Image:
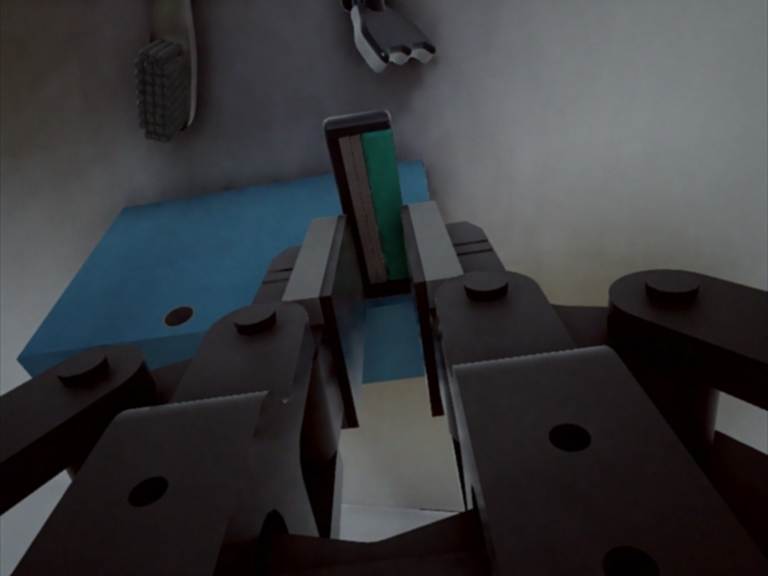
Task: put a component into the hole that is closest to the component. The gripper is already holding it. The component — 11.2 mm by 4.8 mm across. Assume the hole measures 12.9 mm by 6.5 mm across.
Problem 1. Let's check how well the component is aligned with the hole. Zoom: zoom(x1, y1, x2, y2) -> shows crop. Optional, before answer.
zoom(240, 130, 490, 380)
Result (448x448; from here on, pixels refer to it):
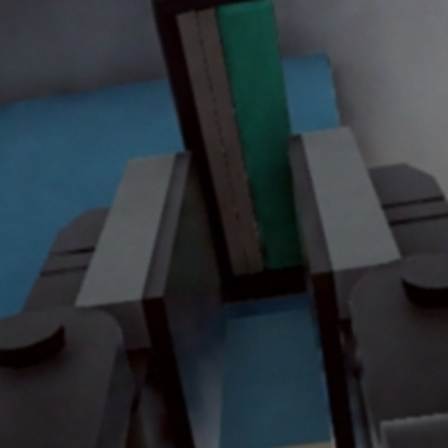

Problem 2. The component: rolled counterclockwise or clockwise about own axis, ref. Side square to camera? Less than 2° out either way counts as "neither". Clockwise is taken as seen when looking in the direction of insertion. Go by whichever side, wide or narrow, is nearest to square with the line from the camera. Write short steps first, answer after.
Across its leading end, its midline runs from (217,278) to (310,266)
Square to the camera, that would run from (217,281) to (309,263)
So it's rolled about 4° clockwise
Answer: Clockwise

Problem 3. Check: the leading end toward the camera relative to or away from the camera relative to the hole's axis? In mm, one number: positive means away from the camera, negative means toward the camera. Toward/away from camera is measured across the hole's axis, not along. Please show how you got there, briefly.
Leading end at (263,272), hole at (264,280)
Gap along the axis ≈ 1.0 mm
Pushed straight in, it lands at (264,278)
Its miss has a component of 1.7 px away from the camera
Scale that way ≈ 5.13 px/mm
Offset = 1.7 / 5.13 = 0.3 mm
Answer: +0.3

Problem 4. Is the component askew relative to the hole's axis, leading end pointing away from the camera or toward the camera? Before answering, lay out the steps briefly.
Leading end at (263,272)
30 mm back along its center line: (222,58)
If it were straight, that would be at (215,41)
The difference has a component of 16.3 px toward the camera
At about 4.31 px/mm, that's 16.3 / 4.31 = 3.8 mm
Its back end leans asin(3.8 / 30) = 7° that way, so its leading end points away from the camera
Answer: Away

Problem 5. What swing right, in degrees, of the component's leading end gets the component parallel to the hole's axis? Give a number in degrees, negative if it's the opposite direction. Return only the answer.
+1

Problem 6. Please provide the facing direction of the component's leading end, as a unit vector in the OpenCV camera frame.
[0.14, 0.69, 0.71]
